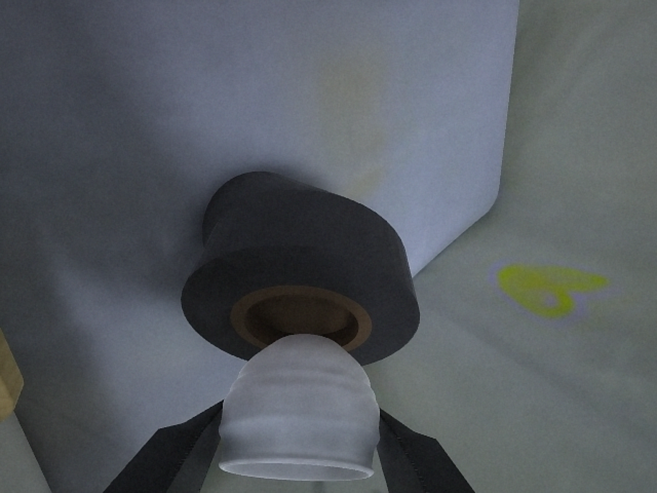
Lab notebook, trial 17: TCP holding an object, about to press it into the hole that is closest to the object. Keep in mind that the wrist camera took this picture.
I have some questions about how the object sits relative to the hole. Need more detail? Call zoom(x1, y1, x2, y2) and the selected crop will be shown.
zoom(180, 193, 480, 493)
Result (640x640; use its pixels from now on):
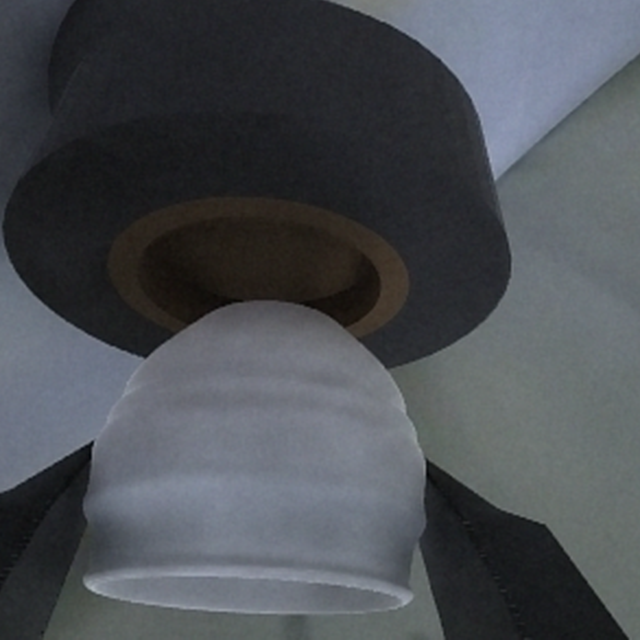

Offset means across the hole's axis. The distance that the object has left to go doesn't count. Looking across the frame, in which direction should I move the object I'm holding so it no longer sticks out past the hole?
To the left.

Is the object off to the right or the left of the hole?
It's off to the right.

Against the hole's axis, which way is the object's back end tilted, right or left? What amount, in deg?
0°

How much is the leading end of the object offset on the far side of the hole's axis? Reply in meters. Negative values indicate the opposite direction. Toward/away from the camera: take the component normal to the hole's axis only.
+0.001

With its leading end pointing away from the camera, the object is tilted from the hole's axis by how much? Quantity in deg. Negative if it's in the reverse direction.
0
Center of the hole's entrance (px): [259, 287]
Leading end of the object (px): [271, 332]
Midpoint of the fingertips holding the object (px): [259, 455]
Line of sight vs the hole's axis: 62°
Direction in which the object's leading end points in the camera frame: [0.03, -0.71, 0.71]

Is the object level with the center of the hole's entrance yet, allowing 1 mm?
No
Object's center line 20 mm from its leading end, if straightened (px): [262, 432]
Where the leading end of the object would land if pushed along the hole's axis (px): [275, 290]
